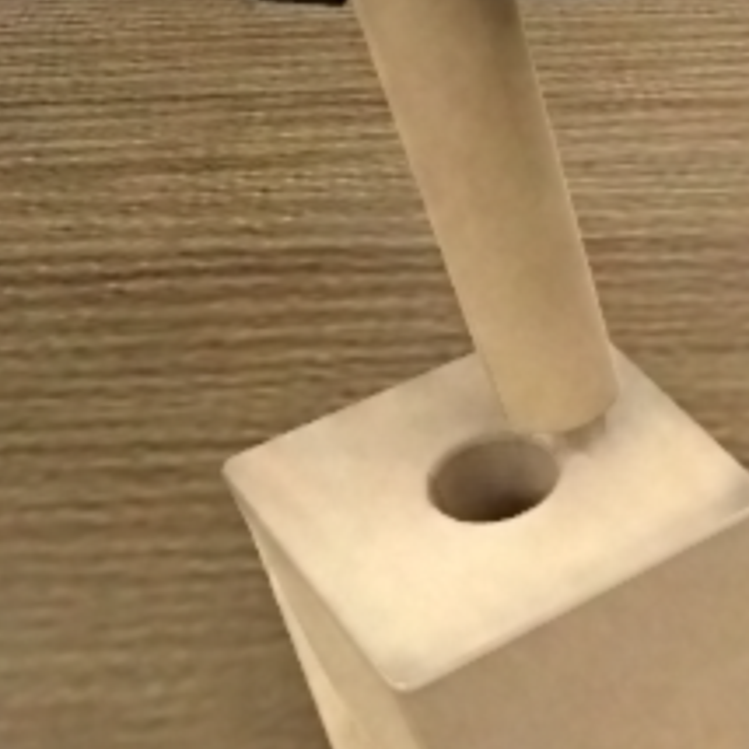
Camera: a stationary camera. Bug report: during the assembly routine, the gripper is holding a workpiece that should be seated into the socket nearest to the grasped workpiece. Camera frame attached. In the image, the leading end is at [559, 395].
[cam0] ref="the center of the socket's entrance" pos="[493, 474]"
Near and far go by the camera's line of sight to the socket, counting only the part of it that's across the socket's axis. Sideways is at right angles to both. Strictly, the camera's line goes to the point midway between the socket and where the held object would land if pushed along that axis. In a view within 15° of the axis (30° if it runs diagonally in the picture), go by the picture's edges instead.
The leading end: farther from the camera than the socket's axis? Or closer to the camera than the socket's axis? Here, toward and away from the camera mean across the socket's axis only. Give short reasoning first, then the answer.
Leading end at [559, 395], socket at [493, 474]
Gap along the axis ≈ 2.2 mm
Pushed straight in, it lands at [565, 415]
Its miss has a component of 38.5 px farther from the camera
Scale that way ≈ 8.75 px/mm
Offset = 38.5 / 8.75 = 4.4 mm
So: Farther
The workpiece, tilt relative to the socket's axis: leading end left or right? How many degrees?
1° right
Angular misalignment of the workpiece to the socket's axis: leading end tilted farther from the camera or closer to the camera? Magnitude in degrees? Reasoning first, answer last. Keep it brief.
Leading end at [559, 395]
30 mm back along its center line: [453, 53]
If it were straight, that would be at [458, 48]
The difference has a component of 3.2 px closer to the camera
At about 8.33 px/mm, that's 3.2 / 8.33 = 0.4 mm
Its top leans asin(0.4 / 30) = 1° that way, so its leading end points farther from the camera
So: 1° farther
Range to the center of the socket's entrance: 13.1 cm
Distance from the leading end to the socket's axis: 7.7 mm
